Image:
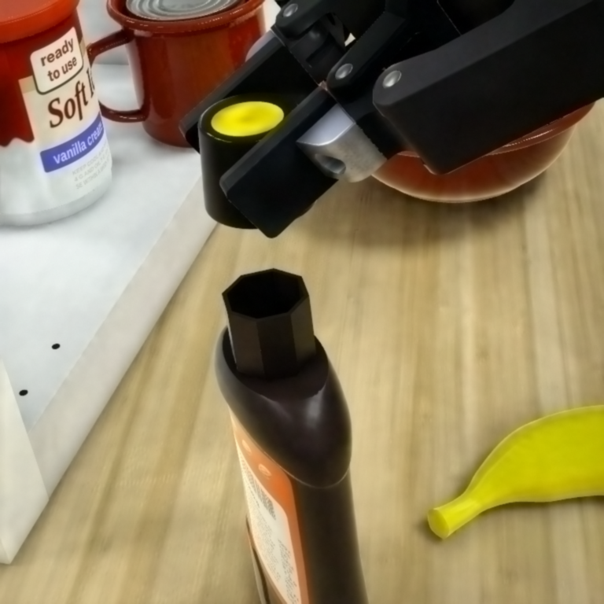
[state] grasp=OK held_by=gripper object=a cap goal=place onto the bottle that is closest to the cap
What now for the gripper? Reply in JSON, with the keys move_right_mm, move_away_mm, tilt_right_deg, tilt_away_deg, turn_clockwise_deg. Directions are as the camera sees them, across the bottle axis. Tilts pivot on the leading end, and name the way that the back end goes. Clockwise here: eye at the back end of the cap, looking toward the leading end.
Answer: {"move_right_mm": -3.0, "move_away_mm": -1.2, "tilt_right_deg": 0, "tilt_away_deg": -1, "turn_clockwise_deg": 0}

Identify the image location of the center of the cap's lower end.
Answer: [261, 198]

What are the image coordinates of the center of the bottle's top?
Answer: [265, 294]

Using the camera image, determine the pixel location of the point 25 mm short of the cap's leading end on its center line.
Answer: [250, 118]

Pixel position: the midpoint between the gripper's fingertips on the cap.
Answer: [220, 182]

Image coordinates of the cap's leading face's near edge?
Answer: [266, 228]

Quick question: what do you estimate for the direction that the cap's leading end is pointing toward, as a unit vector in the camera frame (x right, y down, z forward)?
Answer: [0.10, 0.80, 0.59]

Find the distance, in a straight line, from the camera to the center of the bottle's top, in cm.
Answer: 34.1 cm

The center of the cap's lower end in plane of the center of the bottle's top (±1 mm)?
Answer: no

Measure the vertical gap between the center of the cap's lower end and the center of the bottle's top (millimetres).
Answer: 32.1 mm

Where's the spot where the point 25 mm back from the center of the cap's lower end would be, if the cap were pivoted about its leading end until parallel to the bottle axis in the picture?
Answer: [249, 119]

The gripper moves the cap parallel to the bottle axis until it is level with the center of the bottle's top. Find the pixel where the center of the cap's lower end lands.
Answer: [274, 290]

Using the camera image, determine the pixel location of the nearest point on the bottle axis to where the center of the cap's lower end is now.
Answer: [251, 202]
